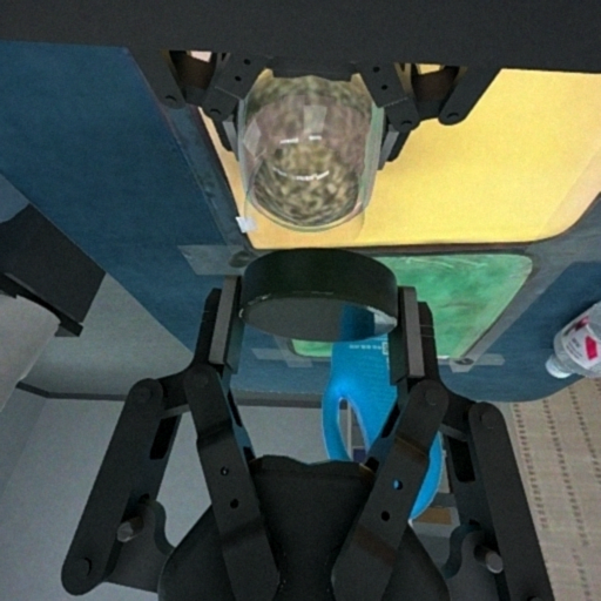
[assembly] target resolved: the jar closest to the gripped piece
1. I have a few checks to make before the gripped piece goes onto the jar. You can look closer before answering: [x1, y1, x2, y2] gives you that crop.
[220, 130, 440, 350]
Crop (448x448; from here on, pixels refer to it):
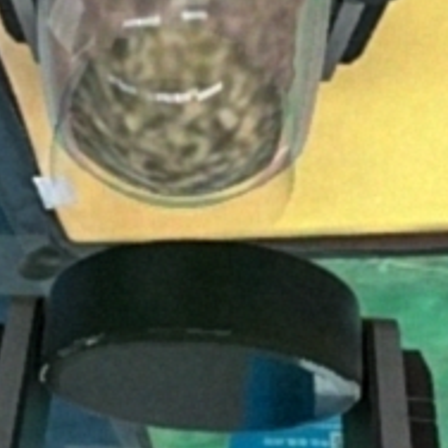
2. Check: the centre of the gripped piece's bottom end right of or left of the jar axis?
Right
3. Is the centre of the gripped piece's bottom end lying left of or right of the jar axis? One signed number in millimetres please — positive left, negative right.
-9.3
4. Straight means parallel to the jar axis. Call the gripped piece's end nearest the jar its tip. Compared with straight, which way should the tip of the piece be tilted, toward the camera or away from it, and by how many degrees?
Away from the camera, 11°
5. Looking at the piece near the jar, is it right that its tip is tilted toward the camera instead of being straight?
Yes
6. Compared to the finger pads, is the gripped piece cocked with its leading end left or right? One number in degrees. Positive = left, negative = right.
0
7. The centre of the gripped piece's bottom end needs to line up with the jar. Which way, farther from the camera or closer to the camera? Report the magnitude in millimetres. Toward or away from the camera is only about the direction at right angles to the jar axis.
Farther, 0.7 mm
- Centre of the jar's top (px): [173, 151]
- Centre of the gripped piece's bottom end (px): [202, 314]
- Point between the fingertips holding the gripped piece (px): [201, 329]
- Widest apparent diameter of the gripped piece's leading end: 311 px
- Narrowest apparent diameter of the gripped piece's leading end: 128 px
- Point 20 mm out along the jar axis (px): [167, 211]
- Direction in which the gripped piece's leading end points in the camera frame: [0.07, -0.93, 0.35]
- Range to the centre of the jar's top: 17.4 cm
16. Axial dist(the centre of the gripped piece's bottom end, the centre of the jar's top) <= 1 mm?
No
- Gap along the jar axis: 48.9 mm
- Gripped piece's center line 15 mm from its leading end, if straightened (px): [198, 375]
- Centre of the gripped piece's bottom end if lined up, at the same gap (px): [158, 312]
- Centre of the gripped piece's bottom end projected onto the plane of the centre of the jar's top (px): [210, 152]
